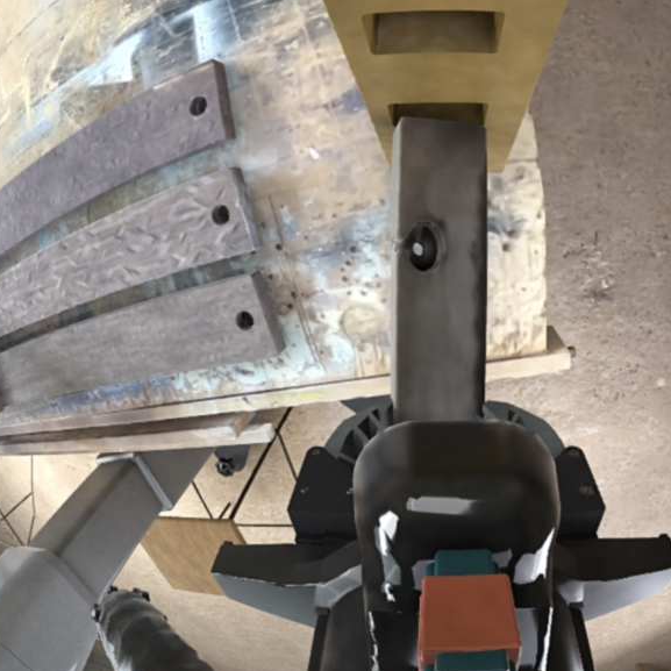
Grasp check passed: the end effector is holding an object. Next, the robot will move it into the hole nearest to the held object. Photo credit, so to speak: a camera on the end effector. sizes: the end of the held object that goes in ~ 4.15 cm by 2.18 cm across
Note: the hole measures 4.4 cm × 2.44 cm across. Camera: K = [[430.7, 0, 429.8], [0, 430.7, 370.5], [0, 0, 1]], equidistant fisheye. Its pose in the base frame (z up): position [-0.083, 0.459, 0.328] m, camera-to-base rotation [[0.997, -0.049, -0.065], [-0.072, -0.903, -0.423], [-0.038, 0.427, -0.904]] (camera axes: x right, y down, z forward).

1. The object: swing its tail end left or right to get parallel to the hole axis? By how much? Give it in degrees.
0.3° left
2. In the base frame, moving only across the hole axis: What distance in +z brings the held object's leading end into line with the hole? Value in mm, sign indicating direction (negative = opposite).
9.2
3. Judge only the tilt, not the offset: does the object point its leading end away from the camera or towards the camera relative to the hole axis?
towards
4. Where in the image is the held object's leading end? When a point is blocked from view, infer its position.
[437, 125]
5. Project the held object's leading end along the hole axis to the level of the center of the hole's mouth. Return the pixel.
[437, 123]
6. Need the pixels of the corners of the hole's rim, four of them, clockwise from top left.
[386, 104], [488, 103], [484, 126], [393, 126]
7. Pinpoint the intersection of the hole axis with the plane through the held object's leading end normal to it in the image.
[438, 117]
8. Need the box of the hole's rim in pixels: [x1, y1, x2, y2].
[386, 103, 488, 126]
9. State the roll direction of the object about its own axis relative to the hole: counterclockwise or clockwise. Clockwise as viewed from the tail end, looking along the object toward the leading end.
clockwise
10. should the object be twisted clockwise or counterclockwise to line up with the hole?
counterclockwise
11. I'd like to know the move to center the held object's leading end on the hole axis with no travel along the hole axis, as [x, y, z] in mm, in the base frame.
[0.5, 3.1, 9.2]
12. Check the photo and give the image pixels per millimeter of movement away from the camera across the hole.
1.0
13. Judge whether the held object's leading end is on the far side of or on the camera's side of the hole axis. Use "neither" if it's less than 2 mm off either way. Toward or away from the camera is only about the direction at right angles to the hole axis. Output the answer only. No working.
far side
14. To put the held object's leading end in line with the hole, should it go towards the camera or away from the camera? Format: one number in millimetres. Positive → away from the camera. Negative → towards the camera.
-9.7
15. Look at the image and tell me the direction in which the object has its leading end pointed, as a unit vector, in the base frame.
[0.06, 0.97, -0.25]
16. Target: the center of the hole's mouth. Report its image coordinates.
[438, 114]
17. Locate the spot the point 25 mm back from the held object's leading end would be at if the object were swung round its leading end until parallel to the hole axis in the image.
[437, 173]
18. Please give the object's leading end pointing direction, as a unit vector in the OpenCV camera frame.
[0.00, -0.98, -0.18]
